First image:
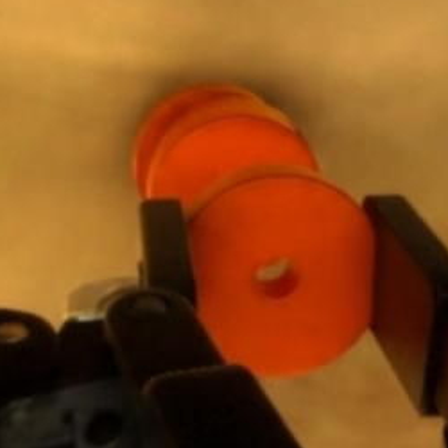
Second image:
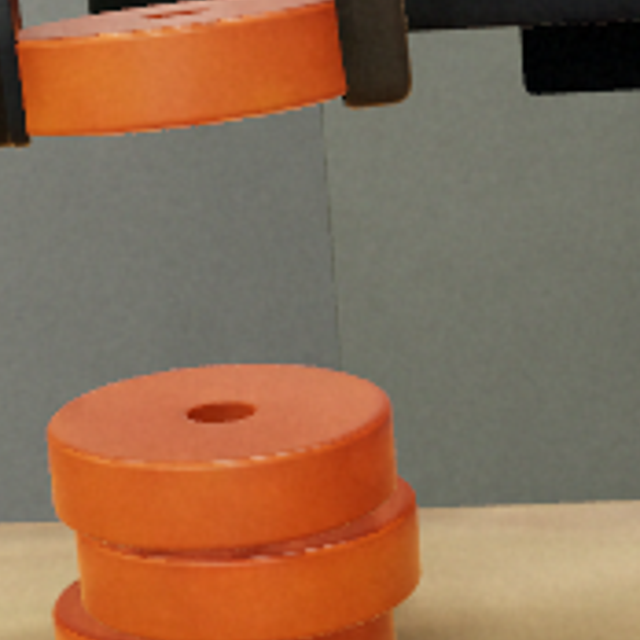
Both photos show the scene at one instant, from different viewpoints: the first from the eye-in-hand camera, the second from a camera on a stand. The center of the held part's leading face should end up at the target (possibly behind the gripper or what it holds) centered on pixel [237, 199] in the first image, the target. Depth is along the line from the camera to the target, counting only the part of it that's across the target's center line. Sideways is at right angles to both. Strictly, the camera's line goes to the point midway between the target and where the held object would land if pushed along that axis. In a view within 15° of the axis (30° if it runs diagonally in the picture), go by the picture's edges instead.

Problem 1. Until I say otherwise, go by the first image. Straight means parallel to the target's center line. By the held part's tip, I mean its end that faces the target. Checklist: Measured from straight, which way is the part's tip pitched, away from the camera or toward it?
The tip is pitched 8.0° away from the camera.
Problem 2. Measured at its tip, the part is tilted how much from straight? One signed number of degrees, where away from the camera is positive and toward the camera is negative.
+8.0°
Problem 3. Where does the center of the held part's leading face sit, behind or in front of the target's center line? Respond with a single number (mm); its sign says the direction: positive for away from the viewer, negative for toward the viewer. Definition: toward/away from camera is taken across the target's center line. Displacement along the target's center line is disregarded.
-0.5
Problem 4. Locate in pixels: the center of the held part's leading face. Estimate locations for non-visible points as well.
(268, 261)
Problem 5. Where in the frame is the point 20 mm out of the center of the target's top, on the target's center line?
(256, 236)
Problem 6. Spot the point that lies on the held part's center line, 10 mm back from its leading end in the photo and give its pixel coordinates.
(278, 279)
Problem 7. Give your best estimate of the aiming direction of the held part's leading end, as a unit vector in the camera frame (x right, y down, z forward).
[0.00, -0.24, 0.97]
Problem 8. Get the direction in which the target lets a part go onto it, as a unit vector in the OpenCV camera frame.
[-0.06, -0.35, 0.93]
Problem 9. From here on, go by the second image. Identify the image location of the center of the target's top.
(219, 410)
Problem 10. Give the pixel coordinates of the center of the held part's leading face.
(189, 112)
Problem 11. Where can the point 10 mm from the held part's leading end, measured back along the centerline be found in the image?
(175, 15)
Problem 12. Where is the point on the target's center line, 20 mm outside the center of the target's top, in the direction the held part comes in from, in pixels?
(203, 228)
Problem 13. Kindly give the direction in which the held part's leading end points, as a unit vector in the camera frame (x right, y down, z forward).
[0.12, 0.96, 0.26]
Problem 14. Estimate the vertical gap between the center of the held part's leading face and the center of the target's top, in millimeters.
32.2 mm
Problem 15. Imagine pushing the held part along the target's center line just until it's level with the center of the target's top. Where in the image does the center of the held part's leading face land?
(215, 410)
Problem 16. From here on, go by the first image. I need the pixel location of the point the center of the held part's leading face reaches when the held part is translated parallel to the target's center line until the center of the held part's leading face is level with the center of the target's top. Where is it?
(235, 197)
